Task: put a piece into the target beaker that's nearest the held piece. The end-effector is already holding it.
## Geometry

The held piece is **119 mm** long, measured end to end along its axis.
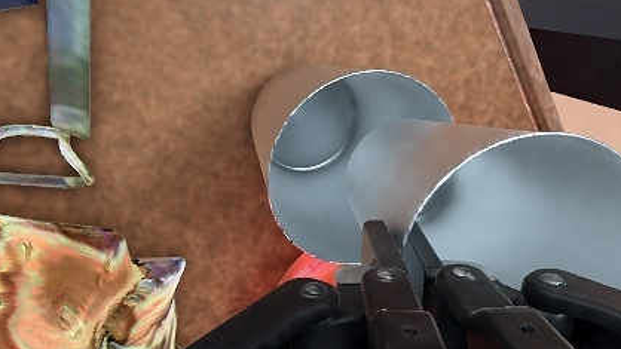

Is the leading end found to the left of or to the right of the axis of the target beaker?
Right
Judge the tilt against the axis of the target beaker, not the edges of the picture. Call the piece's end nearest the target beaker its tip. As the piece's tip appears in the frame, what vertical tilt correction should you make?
Tip tilted up
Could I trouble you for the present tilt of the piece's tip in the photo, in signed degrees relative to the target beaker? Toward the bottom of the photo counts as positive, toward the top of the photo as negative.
+6°
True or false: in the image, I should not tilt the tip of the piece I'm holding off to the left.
False
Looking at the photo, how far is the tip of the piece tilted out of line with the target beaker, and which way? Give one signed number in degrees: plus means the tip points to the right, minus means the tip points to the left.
7°
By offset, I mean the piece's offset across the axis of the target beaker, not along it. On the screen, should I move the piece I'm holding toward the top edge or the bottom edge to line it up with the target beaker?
bottom
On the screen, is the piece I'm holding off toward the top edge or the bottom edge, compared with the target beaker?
top
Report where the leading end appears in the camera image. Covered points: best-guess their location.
[400, 176]
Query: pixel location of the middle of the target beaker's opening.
[366, 174]
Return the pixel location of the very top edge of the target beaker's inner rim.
[373, 71]
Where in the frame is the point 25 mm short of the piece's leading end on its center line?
[417, 188]
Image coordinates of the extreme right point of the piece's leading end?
[453, 173]
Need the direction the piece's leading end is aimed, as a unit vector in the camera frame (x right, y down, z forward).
[-0.11, -0.30, 0.95]
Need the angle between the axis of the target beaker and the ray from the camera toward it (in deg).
29
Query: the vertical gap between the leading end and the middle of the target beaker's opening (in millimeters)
26
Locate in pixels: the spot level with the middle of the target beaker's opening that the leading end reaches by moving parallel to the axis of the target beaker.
[380, 161]
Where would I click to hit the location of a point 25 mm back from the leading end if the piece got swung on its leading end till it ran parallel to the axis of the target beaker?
[423, 194]
